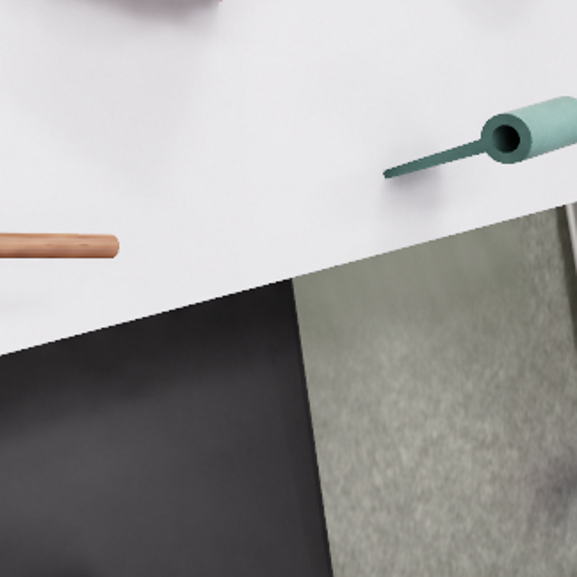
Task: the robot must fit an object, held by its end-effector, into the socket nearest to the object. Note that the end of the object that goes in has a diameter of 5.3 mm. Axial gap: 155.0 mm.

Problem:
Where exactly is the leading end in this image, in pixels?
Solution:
(115, 246)

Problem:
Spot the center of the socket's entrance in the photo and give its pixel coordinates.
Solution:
(505, 139)

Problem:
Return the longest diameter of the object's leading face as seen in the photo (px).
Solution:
25

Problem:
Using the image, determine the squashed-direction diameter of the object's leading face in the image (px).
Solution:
12

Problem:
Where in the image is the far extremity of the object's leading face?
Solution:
(109, 248)

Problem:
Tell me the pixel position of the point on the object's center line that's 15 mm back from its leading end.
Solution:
(49, 245)

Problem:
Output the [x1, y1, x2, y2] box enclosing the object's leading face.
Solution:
[109, 234, 121, 258]

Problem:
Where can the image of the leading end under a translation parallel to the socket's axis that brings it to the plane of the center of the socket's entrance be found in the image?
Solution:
(521, 125)

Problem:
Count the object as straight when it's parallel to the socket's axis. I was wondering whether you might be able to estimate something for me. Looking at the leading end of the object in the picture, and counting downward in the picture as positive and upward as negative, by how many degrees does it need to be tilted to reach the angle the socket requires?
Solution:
-15°

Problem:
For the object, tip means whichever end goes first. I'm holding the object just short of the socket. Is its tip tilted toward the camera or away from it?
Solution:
Toward the camera.

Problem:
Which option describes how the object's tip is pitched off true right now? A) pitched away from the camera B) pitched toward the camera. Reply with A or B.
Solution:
B

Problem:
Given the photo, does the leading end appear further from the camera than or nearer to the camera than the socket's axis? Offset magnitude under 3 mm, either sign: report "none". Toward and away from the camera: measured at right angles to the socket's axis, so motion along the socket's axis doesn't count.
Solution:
nearer

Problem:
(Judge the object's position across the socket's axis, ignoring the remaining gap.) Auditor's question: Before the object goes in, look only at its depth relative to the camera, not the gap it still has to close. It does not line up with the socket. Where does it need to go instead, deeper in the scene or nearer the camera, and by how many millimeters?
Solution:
Deeper in the scene, 5.5 mm
